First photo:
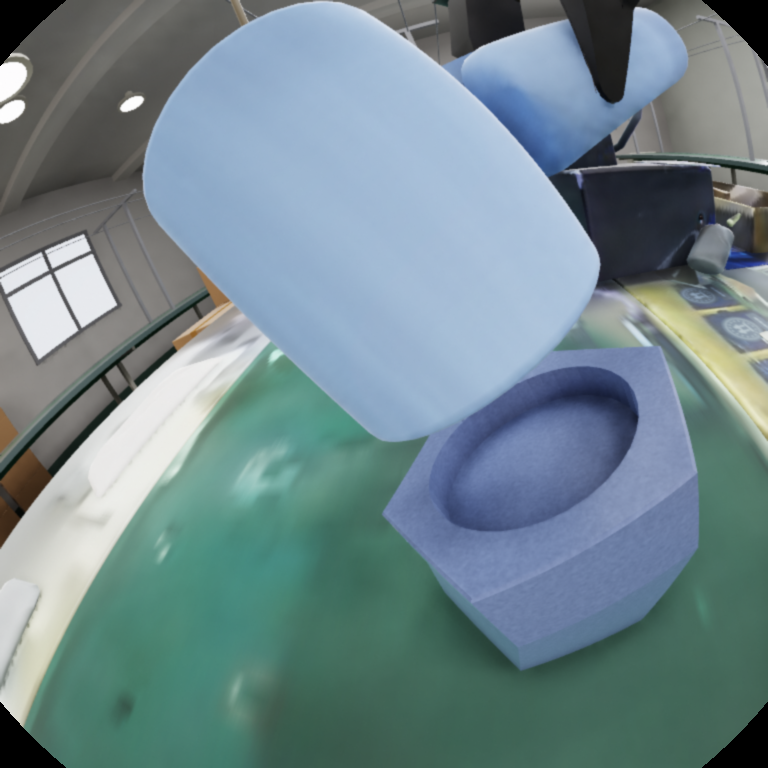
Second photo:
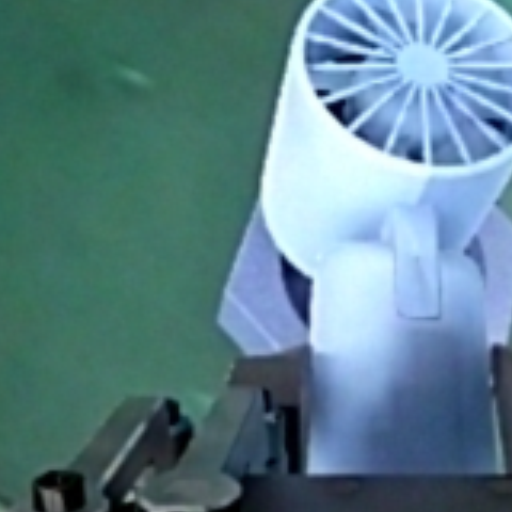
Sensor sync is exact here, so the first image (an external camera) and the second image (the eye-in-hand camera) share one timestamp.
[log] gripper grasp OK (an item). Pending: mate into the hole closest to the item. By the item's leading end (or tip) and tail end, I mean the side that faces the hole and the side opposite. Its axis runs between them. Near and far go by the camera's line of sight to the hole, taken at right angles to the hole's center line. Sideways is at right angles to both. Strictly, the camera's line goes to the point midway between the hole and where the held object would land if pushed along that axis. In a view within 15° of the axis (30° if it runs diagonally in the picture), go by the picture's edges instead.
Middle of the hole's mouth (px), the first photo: [526, 435]
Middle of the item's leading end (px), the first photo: [477, 333]
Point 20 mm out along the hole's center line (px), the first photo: [490, 369]
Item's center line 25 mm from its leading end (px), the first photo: [383, 228]
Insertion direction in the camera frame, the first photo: [0.57, 0.79, 0.24]
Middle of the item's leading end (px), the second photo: [366, 205]
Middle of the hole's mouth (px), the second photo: [384, 263]
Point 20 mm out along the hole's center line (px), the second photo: [401, 235]
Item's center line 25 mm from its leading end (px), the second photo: [390, 147]
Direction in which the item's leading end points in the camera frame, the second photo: [-0.23, 0.56, 0.80]
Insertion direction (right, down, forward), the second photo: [-0.20, 0.44, 0.88]
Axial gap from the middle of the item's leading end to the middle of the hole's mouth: 31.6 mm
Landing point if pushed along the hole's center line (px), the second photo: [343, 253]
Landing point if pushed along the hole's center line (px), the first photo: [545, 457]

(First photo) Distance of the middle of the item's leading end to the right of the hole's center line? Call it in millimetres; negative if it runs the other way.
1.5

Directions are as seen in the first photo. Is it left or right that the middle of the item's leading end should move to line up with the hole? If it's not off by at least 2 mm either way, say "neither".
neither

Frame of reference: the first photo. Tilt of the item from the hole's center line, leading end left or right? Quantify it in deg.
Right, 8.3°

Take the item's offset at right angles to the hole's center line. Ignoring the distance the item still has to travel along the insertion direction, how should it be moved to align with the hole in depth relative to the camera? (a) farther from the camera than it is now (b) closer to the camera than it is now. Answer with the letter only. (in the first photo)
a

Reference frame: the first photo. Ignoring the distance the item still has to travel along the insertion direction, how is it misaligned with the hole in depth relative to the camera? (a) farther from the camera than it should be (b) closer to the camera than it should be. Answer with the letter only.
b

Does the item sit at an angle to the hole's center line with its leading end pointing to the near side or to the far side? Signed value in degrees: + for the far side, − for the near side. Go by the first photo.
1.3
